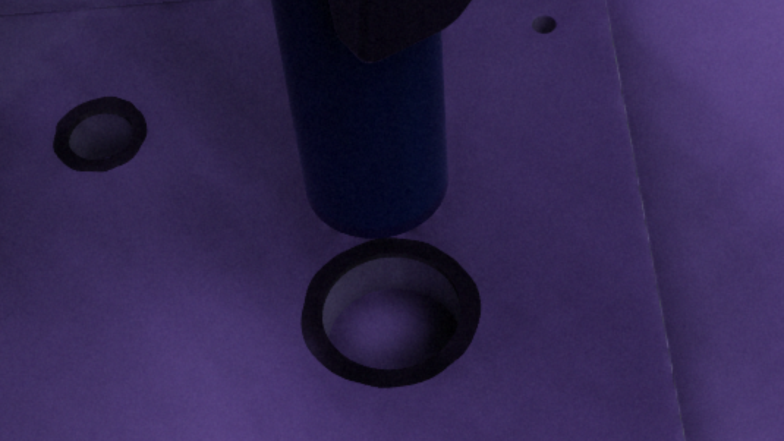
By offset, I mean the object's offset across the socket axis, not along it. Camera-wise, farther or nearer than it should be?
Farther
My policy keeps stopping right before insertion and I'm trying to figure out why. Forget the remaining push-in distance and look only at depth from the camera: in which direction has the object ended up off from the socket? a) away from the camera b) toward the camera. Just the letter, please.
a
